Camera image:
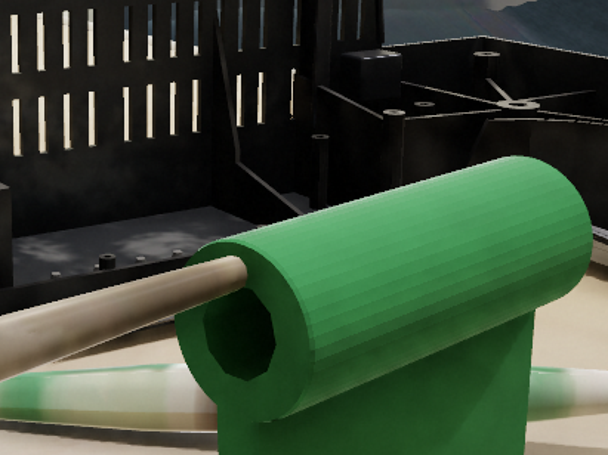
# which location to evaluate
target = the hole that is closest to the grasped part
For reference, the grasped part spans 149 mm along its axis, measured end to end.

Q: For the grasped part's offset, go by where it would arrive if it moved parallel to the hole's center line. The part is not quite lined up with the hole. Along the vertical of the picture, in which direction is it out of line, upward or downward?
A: Upward

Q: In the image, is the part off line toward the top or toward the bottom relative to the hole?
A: Toward the top

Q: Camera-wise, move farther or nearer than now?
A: Farther
